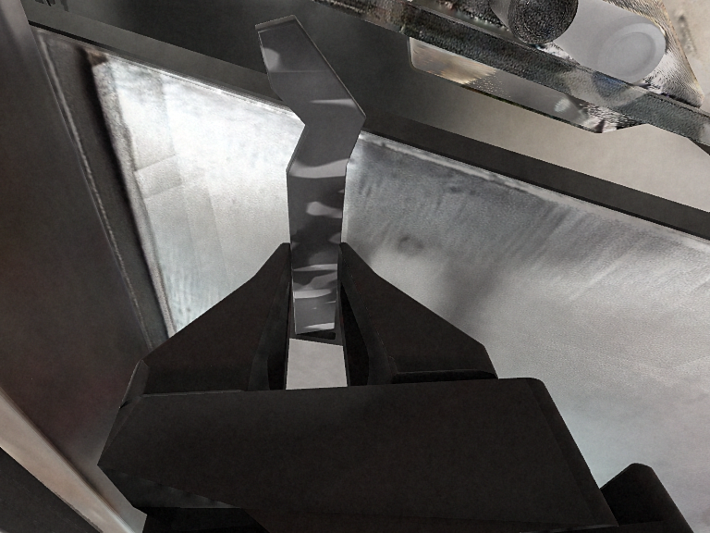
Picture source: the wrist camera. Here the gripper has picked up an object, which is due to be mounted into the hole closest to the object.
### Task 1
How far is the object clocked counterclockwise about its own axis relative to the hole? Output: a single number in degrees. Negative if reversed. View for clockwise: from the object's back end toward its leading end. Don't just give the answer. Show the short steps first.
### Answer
Across its leading end, its midline runs from (295, 331) to (333, 325)
Matched to the hole, that would run from (295, 325) to (333, 331)
So it's rolled about 20° counterclockwise
Answer: 20
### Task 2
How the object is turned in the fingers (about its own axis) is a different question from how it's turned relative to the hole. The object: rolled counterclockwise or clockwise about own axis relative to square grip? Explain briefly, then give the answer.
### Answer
Across its leading end, its midline runs from (295, 331) to (333, 325)
Square in the fingers, that would run from (295, 329) to (334, 327)
So it's rolled about 7° counterclockwise
Answer: counterclockwise
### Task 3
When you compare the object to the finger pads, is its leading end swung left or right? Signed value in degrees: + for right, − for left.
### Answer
0
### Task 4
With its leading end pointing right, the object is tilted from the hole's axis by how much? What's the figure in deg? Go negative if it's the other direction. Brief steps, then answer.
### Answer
Leading end at (314, 328)
50 mm back along its center line: (315, 260)
If it were straight, that would be at (316, 245)
The difference has a component of 0.8 px left
At about 2.71 px/mm, that's 0.8 / 2.71 = 0.3 mm
Its back end leans asin(0.3 / 50) = 0° that way
Answer: 0
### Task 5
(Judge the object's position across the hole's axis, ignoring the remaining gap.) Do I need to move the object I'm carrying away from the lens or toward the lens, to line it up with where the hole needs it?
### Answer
I need to move it toward the lens.
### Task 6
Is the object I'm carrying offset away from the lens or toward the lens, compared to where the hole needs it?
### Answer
It's offset away from the lens.
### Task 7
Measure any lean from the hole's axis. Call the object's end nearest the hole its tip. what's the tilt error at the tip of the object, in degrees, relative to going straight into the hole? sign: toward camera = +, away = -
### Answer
-9°
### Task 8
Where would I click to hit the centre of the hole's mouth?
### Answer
(315, 333)
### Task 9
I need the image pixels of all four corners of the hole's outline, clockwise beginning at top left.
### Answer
(296, 327), (336, 332), (334, 340), (294, 334)
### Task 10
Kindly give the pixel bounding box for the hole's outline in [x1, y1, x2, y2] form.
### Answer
[294, 327, 336, 340]
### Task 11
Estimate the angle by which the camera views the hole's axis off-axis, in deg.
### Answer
38 degrees
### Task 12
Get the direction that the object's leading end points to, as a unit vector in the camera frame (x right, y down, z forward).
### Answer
[-0.09, 0.62, 0.78]
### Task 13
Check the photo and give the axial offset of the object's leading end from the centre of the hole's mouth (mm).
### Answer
1.5 mm
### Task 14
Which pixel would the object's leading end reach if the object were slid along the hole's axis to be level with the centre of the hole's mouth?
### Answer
(314, 330)
